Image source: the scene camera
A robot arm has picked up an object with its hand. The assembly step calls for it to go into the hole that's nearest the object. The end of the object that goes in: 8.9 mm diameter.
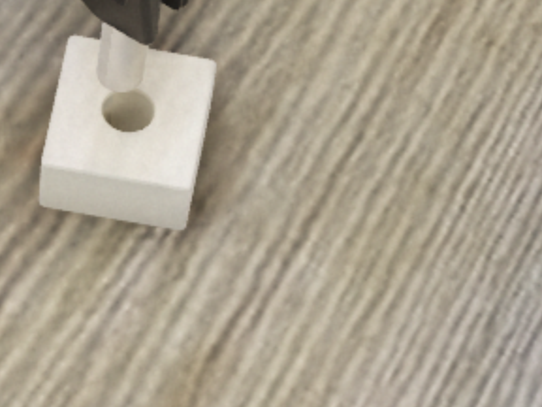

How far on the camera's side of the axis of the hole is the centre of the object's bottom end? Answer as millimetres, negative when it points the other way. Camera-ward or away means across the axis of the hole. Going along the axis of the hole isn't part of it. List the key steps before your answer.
Lower end at (119, 74), hole at (128, 108)
Gap along the axis ≈ 8.0 mm
Pushed straight in, it lands at (117, 98)
Its miss has a component of 8.9 px farther from the camera
Scale that way ≈ 4.38 px/mm
Offset = 8.9 / 4.38 = 2.0 mm
=> -2.0

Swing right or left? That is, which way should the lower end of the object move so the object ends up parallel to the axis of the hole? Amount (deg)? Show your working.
Lower end at (119, 74)
10 mm back along its center line: (123, 43)
If it were straight, that would be at (123, 43)
The difference has a component of 0.8 px right
At about 5.48 px/mm, that's 0.8 / 5.48 = 0.1 mm
Its rear end leans asin(0.1 / 10) = 1° that way, so its lower end points left
=> right, 1 degree
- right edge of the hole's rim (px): (154, 111)
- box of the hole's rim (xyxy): [102, 87, 154, 130]
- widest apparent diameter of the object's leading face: 48 px
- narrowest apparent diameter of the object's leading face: 39 px
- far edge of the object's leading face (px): (121, 55)
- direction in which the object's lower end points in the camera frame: [-0.12, 0.55, 0.83]
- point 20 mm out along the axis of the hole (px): (135, 46)
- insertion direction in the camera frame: [-0.11, 0.56, 0.82]
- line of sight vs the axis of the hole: 34 degrees
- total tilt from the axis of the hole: 1 degree
